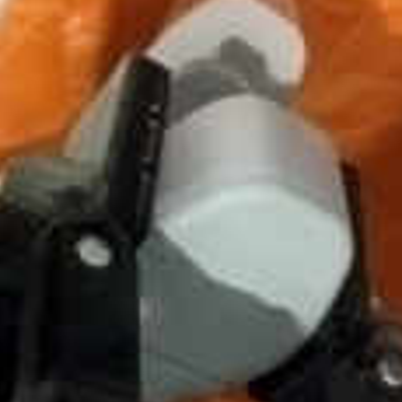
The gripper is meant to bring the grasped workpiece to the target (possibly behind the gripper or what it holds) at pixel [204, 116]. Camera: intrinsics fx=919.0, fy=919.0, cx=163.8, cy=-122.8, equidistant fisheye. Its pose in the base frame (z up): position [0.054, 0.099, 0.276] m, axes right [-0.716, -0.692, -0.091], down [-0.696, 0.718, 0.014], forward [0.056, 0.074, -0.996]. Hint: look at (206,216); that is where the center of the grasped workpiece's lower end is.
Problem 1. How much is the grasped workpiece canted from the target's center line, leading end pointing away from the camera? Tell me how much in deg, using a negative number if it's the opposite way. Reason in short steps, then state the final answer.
If it were straight, the grasped workpiece would be seen about 22° from end-on
It's seen about 40° from end-on
Its rear end leans 40 - 22 = 18° away from the camera, so its leading end points towards the camera
So: -18
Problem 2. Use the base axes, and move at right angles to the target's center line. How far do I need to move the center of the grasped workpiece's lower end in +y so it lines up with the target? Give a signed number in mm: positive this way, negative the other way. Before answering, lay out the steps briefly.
Move right ≈ -2.8 mm, along [-0.81, -0.59, 0.00]
Move away from the camera ≈ -5.2 mm, along [-0.59, 0.81, 0.00]
y: -2.8 × -0.59 + -5.2 × 0.81 = -2.6 mm
So: -2.6
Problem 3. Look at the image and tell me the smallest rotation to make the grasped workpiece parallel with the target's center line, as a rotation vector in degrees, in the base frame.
[11, 14, 0]
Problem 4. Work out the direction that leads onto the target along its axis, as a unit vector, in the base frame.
[0.00, 0.00, -1.00]
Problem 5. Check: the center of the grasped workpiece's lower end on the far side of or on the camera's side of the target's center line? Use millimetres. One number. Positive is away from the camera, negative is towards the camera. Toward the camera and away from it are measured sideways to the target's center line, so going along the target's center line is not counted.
5.2
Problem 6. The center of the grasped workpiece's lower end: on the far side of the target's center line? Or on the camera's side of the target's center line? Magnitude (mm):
5.2 mm to the far side
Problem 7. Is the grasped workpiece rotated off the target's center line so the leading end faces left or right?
left
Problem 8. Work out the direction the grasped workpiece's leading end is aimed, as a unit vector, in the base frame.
[0.25, -0.19, -0.95]
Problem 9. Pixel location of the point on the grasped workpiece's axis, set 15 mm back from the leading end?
(205,284)
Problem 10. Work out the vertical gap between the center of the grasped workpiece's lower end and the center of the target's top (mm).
36.8
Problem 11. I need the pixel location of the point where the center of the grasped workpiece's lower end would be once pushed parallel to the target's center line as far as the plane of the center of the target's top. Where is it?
(215,144)
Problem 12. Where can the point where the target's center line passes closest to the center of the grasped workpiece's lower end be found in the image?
(192,182)
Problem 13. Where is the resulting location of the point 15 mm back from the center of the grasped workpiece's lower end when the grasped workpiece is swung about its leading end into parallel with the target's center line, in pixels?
(200,257)
